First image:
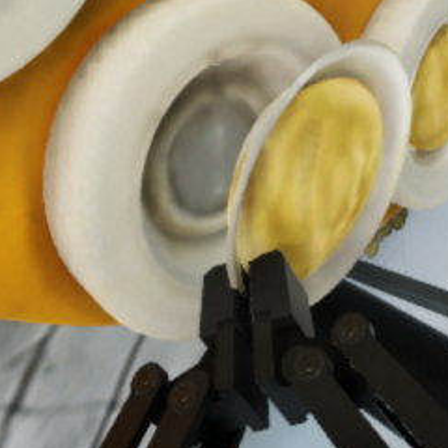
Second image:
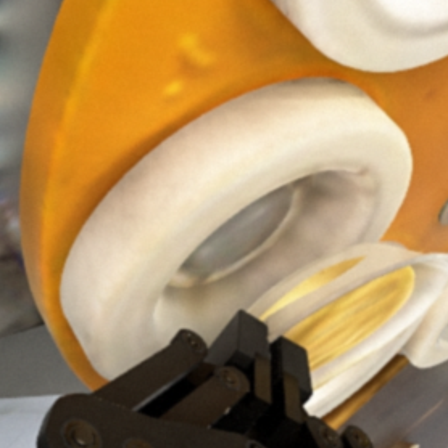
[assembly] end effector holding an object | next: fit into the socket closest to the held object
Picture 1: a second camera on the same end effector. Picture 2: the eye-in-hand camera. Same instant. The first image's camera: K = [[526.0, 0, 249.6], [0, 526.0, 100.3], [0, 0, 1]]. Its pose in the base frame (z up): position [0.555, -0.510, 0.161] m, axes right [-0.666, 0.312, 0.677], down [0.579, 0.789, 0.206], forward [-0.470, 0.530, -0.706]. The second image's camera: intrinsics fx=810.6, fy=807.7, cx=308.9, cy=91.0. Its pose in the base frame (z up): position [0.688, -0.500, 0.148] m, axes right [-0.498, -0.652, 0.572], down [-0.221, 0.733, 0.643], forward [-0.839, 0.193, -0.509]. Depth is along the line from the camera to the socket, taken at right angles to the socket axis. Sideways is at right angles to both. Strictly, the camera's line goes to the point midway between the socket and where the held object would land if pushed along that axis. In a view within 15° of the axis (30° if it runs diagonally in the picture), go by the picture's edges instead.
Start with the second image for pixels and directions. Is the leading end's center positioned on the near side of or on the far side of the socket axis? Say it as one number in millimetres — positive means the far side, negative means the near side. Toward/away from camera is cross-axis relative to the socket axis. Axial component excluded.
5.1
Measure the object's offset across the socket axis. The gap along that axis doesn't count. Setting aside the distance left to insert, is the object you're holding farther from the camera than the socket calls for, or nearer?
Farther
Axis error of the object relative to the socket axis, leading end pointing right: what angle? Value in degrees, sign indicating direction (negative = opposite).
6
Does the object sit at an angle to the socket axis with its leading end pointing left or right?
right
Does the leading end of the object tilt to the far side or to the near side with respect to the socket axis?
near side
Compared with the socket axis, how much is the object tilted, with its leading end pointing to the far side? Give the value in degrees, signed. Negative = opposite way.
-3
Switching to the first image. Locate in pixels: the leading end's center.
(292, 163)
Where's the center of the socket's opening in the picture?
(247, 169)
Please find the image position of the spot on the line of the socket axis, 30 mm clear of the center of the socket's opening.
(329, 206)
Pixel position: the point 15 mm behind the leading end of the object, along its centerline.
(337, 185)
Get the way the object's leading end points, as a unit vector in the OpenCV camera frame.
[-0.71, -0.30, 0.64]
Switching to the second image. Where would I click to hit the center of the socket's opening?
(268, 263)
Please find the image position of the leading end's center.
(310, 294)
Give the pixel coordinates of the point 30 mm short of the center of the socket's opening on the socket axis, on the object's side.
(332, 351)
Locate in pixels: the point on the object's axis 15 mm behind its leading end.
(338, 342)
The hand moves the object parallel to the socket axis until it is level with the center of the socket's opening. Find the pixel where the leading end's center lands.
(285, 259)
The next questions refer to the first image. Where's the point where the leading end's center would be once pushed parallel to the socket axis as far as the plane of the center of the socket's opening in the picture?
(260, 150)
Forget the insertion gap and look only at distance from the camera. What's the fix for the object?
Move it toward the camera.
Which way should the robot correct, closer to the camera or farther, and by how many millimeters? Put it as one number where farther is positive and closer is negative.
-1.9 mm
